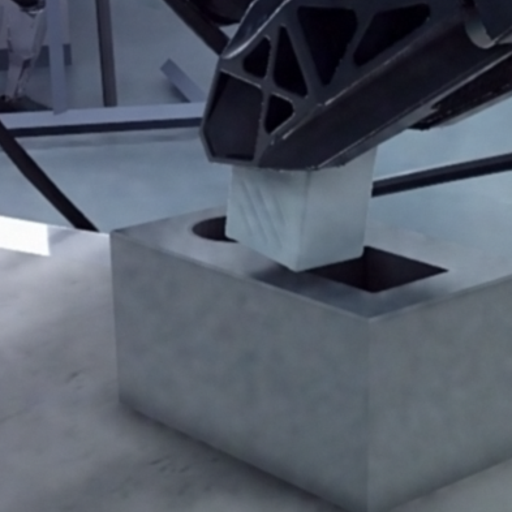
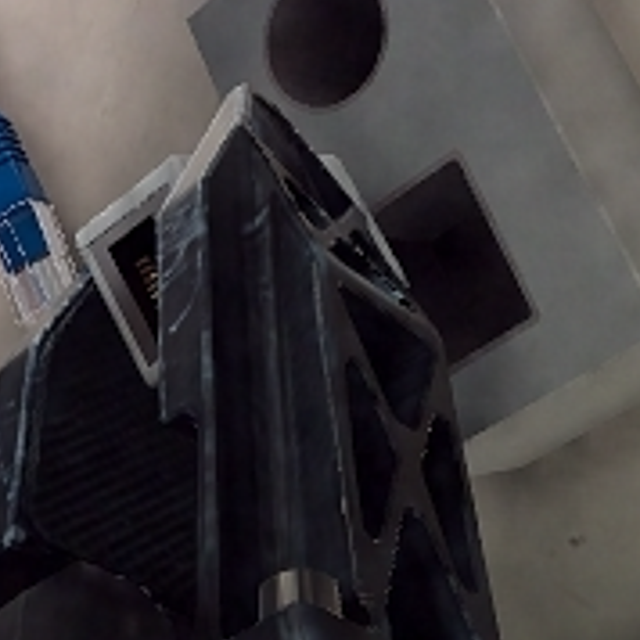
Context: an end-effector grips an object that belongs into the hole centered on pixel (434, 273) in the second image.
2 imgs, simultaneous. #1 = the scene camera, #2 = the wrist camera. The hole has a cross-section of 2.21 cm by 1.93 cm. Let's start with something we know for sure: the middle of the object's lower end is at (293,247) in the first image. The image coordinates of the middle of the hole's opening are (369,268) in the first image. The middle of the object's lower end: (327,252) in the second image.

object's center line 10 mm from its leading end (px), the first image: (299,194)
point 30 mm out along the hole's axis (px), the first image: (370,101)
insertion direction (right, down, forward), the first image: [0.01, 0.93, 0.37]
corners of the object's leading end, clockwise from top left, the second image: (246,222), (338,153), (413,285), (315,351)
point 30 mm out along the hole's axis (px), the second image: (284,266)
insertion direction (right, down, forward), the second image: [0.59, 0.09, 0.81]
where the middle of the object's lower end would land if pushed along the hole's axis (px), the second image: (346,254)
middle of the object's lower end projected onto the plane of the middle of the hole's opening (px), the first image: (293,269)

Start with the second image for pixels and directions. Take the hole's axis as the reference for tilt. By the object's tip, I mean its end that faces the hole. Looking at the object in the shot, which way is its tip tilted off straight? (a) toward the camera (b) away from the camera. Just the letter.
b

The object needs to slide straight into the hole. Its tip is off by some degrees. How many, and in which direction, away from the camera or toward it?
6.4 degrees, away from the camera.

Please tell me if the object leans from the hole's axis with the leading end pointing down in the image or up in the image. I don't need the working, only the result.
up

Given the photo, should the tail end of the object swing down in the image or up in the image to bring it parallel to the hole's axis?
up

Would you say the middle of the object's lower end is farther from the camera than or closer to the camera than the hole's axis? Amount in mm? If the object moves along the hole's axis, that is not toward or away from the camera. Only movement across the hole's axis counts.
farther, 13.5 mm

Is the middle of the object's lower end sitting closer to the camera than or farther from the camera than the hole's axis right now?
farther

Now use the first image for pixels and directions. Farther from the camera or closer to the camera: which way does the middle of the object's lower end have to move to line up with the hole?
farther

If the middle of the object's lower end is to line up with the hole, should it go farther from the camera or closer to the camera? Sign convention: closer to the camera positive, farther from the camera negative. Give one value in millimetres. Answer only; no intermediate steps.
-0.7
